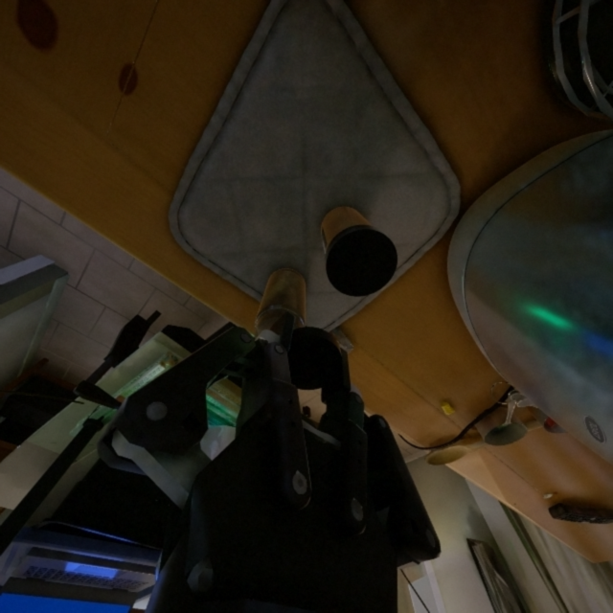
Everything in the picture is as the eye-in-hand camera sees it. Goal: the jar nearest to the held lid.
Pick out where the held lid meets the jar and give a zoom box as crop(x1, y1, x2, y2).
crop(210, 240, 380, 410)
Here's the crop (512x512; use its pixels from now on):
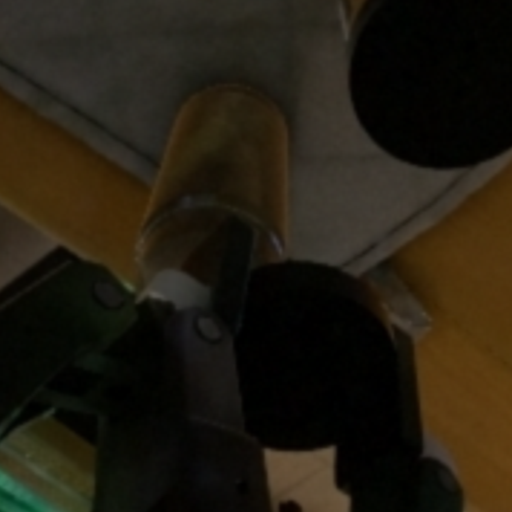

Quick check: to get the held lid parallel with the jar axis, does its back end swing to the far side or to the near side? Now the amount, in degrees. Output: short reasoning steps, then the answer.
Leading end at (295, 344)
10 mm back along its center line: (297, 373)
If it were straight, that would be at (296, 377)
The difference has a component of 3.9 px to the near side
At about 3.46 px/mm, that's 3.9 / 3.46 = 1.1 mm
Its back end leans asin(1.1 / 10) = 6° that way, so its leading end points to the far side
So: 6° to the far side

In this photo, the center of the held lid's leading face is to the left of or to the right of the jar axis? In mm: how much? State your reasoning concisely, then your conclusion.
Leading end at (295, 344), jar at (206, 292)
Gap along the axis ≈ 17.9 mm
Pushed straight on, it lands at (295, 293)
Its miss has a component of 88.9 px right
Scale that way ≈ 4.08 px/mm
Offset = 88.9 / 4.08 = 21.8 mm
So: 21.8 mm right

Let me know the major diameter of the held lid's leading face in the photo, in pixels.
194

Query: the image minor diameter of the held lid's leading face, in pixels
160

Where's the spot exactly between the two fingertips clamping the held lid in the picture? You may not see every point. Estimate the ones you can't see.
(298, 298)

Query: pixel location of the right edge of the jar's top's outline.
(279, 297)

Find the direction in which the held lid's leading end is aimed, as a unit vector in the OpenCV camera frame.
[-0.02, -0.42, 0.91]

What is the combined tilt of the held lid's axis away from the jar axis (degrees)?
7

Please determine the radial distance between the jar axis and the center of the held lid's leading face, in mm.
21.8
